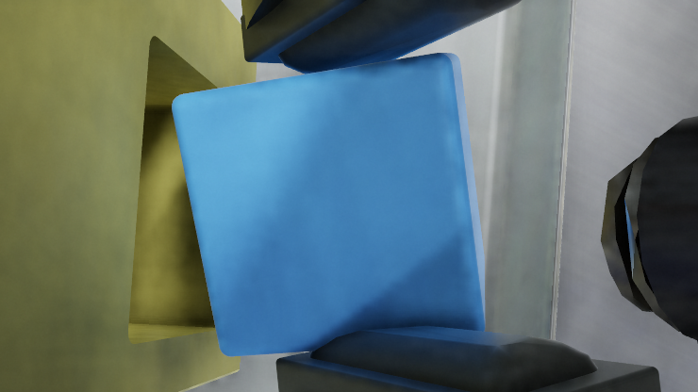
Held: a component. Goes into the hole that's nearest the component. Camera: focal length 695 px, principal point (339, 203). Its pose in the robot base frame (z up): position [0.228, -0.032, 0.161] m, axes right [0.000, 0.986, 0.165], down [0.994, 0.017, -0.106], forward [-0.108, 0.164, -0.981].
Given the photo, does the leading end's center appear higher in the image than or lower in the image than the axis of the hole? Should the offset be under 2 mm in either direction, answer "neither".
neither
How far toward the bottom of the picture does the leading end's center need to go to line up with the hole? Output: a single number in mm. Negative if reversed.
-0.4
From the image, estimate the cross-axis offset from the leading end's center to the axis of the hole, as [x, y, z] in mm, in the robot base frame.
[-0.4, -0.1, 0.3]
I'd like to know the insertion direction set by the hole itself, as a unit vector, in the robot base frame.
[-0.04, -0.94, -0.33]
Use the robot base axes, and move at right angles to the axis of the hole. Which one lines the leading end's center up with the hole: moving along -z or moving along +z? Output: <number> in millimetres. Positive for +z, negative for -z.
0.3
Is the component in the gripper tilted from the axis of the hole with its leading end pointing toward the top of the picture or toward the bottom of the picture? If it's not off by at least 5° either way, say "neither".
Down
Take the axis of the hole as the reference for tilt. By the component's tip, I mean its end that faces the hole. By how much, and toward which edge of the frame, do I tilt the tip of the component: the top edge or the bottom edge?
8° toward the top edge
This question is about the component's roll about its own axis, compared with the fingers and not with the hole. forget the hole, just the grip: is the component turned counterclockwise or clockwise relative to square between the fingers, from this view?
counterclockwise
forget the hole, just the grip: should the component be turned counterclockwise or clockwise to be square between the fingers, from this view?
clockwise
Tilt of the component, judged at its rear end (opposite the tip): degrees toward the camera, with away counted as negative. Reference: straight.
3°
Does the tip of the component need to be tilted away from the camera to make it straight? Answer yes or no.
no
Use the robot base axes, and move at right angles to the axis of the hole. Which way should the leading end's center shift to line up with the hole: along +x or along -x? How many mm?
-x, 0.4 mm
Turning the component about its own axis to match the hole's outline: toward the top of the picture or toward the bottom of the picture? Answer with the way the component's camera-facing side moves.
Up
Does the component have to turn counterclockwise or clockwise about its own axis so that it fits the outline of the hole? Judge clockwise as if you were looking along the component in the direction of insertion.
Clockwise
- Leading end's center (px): (236, 206)
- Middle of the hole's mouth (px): (195, 202)
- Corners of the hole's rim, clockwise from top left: (150, 31), (241, 107), (228, 328), (127, 345)
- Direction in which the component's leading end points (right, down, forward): [-0.97, 0.11, 0.22]
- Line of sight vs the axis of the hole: 68°
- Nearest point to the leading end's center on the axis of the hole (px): (236, 203)
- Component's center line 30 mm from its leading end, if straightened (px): (424, 210)
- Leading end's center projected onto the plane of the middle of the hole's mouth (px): (195, 205)
